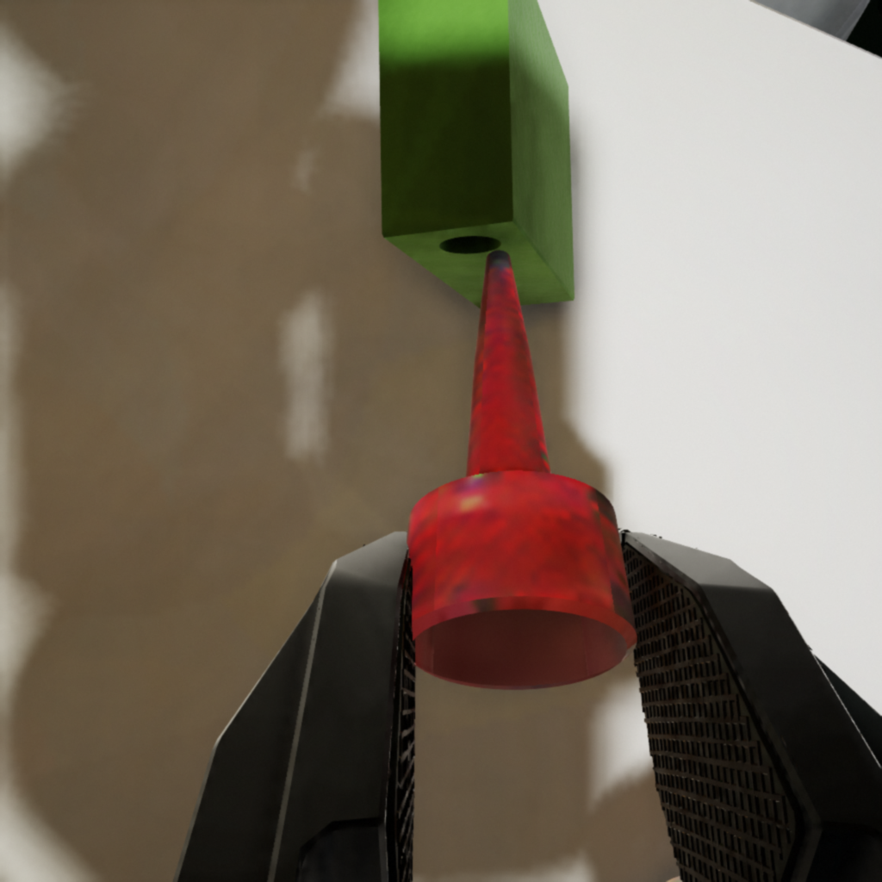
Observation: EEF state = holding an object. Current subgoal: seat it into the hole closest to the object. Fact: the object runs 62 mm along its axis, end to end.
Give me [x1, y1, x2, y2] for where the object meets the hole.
[360, 150, 650, 440]
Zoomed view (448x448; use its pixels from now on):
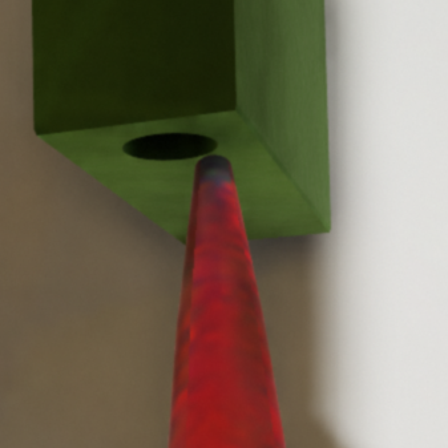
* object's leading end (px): [213, 167]
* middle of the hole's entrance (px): [170, 147]
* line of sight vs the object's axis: 44°
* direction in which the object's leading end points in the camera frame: [0.00, -0.84, 0.54]
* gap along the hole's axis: 2.8 mm
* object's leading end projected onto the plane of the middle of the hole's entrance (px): [212, 139]

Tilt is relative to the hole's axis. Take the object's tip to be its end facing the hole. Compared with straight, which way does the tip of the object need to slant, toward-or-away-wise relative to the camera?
Toward the camera

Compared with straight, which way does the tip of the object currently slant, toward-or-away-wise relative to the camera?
Away from the camera

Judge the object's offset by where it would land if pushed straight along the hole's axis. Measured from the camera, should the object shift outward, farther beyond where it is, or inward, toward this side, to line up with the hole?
Outward

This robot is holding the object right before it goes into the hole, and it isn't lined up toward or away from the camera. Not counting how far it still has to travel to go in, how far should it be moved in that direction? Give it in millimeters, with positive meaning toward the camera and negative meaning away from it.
-2.1 mm
